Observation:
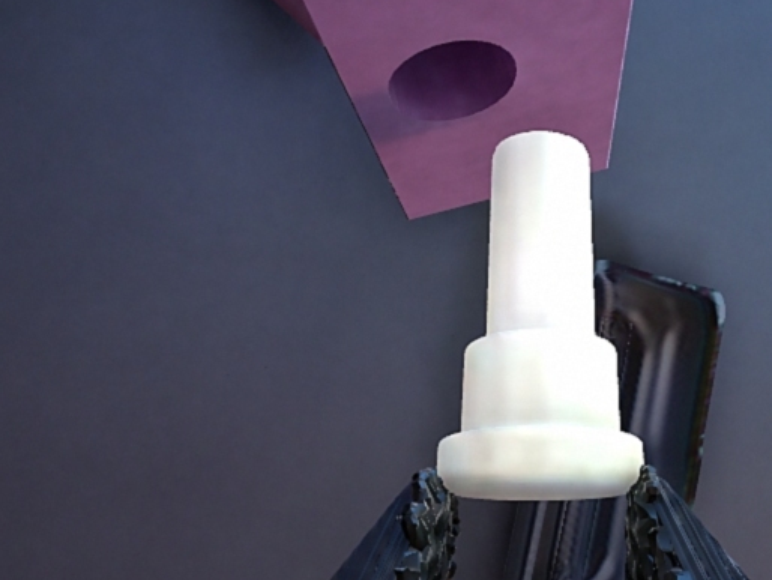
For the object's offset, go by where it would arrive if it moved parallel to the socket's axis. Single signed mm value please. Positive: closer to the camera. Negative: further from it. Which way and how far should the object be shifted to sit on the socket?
3.4
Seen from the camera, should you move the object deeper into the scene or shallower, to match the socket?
Shallower
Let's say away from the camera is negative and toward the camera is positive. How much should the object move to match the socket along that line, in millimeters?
+3.4 mm
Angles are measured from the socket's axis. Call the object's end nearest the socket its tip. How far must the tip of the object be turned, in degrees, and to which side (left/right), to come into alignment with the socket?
15.3 degrees, left
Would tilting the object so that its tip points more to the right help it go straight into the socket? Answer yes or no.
no
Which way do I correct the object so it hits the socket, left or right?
left
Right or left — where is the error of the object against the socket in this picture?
Right
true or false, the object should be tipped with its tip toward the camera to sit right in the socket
true
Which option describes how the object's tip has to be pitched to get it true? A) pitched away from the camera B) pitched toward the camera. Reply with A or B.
B
